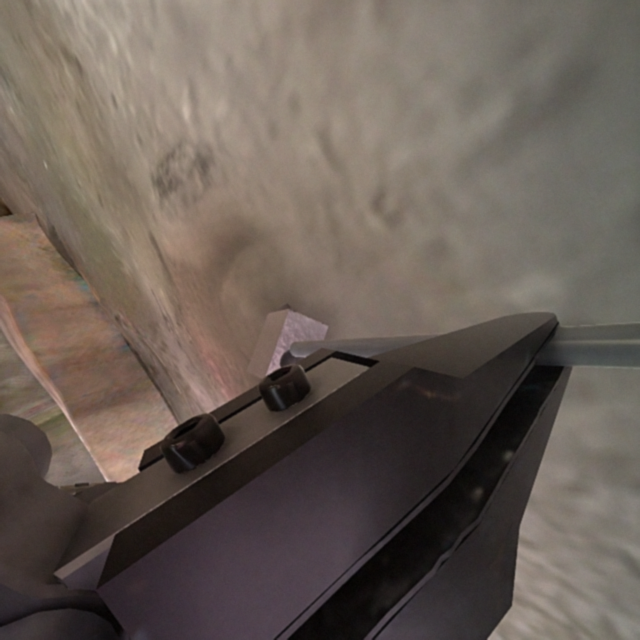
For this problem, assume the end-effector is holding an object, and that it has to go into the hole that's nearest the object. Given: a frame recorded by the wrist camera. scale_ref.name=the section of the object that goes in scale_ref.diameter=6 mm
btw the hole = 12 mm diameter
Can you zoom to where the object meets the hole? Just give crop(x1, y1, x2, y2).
crop(210, 310, 320, 420)
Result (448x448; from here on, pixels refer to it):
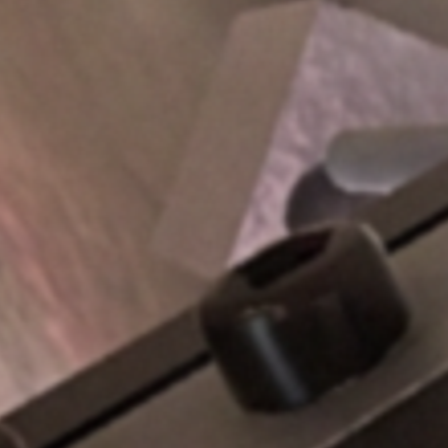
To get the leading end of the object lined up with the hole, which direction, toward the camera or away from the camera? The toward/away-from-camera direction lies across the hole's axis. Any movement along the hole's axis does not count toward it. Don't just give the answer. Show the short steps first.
Leading end at [346, 159], hole at [336, 214]
Gap along the axis ≈ 15.1 mm
Pushed straight in, it lands at [295, 153]
Its miss has a component of 51.1 px toward the camera
Scale that way ≈ 8.66 px/mm
Offset = 51.1 / 8.66 = 5.9 mm
Final answer: Away
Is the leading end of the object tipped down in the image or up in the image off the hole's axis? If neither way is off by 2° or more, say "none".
Down
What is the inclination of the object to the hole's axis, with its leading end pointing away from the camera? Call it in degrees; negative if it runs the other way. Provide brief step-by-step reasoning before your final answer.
Leading end at [346, 159]
10 mm back along its center line: [398, 158]
If it were straight, that would be at [387, 163]
The difference has a component of 10.9 px away from the camera
At about 10.22 px/mm, that's 10.9 / 10.22 = 1.1 mm
Its tail end leans asin(1.1 / 10) = 6° that way, so its leading end points toward the camera
Final answer: -6
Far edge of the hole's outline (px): [385, 222]
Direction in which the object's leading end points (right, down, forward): [-0.54, 0.09, 0.84]
